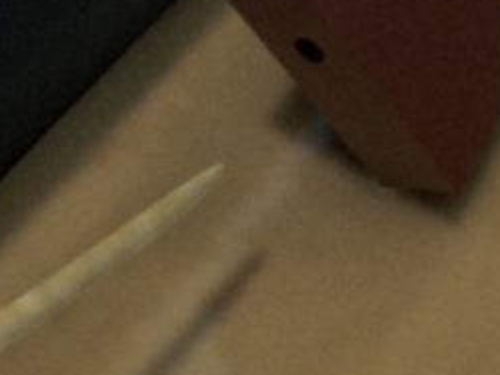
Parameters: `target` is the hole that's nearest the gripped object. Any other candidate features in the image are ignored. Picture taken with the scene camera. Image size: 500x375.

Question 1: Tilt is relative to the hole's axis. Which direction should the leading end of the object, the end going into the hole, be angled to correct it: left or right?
left
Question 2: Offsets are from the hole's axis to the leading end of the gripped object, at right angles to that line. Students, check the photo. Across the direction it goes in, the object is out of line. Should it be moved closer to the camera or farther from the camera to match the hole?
Closer
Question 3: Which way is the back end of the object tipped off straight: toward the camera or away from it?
The back end is tipped toward the camera.
